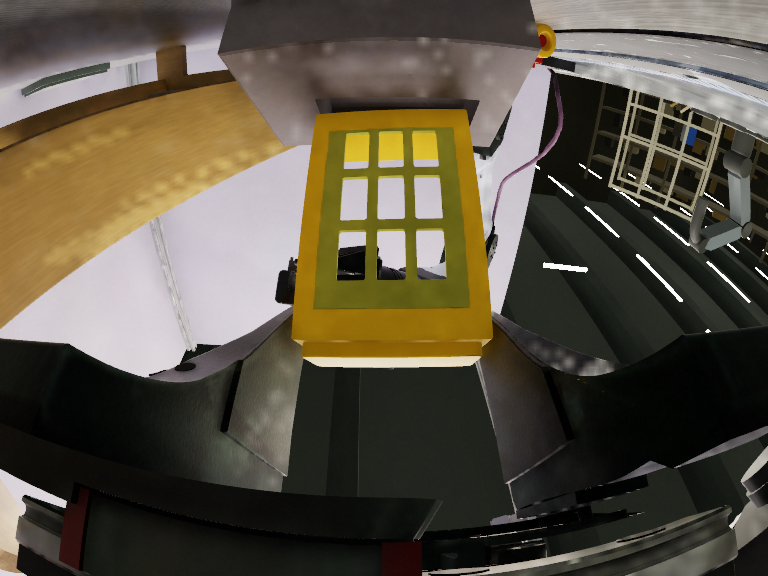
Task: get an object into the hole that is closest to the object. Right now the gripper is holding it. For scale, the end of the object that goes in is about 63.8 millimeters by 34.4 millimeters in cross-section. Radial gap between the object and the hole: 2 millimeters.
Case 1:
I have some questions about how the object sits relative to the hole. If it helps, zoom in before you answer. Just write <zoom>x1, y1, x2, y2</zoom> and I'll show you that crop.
<zoom>170, 20, 530, 380</zoom>
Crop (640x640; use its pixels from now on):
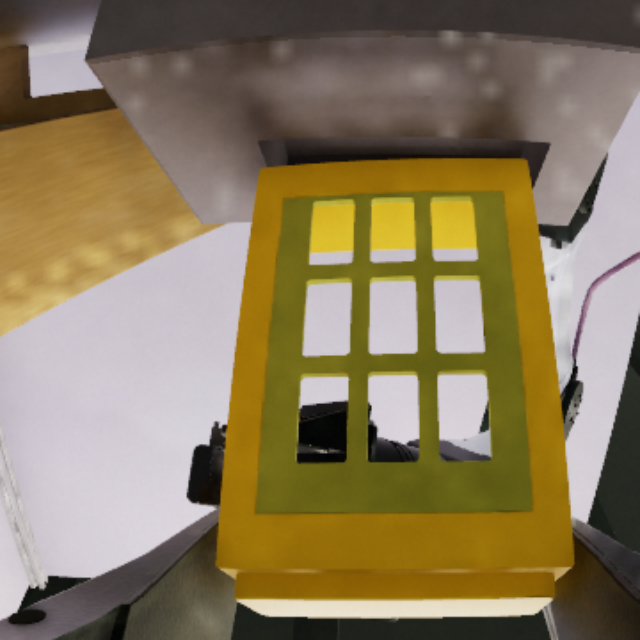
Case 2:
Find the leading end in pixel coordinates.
(395, 205)
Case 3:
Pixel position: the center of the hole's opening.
(403, 175)
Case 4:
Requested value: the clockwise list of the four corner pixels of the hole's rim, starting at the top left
(255, 140), (550, 142), (525, 212), (284, 209)
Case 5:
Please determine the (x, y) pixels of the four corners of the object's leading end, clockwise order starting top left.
(257, 167), (527, 158), (513, 244), (284, 251)
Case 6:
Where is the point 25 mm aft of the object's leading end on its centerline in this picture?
(395, 284)
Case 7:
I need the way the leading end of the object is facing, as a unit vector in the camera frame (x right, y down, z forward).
[0.01, -0.95, 0.31]
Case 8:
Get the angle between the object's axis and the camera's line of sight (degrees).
49
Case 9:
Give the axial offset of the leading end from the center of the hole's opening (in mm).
6.6
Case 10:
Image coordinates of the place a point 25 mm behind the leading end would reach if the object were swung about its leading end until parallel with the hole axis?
(393, 296)
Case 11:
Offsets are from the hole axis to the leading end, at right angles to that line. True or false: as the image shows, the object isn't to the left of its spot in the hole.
False
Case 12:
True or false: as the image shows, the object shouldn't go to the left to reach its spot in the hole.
True
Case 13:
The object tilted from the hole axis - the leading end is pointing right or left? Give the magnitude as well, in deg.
1 degree left
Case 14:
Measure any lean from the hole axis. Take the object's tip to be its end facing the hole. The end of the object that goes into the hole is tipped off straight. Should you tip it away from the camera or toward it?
toward
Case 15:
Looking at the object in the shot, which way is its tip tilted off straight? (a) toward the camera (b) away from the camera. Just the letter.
b
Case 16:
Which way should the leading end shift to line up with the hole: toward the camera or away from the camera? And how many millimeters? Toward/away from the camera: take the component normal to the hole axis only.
4.0 mm toward
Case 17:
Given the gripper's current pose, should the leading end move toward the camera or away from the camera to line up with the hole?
toward
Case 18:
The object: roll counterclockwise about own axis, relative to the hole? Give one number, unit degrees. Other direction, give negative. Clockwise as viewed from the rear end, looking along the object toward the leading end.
2
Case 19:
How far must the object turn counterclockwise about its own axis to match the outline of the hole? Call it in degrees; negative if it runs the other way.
-2
